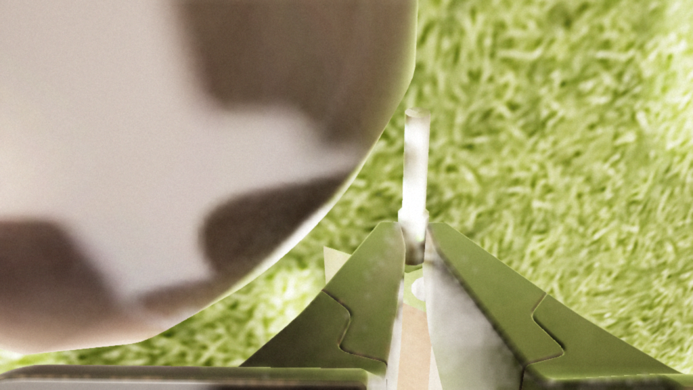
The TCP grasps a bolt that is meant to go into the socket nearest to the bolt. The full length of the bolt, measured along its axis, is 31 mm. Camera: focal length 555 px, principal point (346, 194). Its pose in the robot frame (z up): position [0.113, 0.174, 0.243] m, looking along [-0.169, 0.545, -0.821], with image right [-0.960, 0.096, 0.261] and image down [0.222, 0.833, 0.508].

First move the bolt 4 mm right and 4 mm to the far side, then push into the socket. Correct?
Yes. It's already straight, so go ahead.
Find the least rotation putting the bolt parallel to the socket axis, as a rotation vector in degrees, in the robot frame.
[0, 0, 0]
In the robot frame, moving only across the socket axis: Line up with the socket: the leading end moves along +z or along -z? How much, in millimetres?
2 mm -z
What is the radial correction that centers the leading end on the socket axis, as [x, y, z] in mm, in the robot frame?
[-5.4, 0.4, -1.5]
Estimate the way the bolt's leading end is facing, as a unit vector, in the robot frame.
[0.07, 1.00, 0.00]
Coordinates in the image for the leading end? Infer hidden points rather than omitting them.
(411, 256)
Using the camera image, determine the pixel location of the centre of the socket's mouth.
(431, 289)
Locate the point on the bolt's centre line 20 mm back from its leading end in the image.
(415, 168)
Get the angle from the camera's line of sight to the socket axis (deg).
48
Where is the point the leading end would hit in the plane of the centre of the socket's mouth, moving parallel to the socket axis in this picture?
(410, 299)
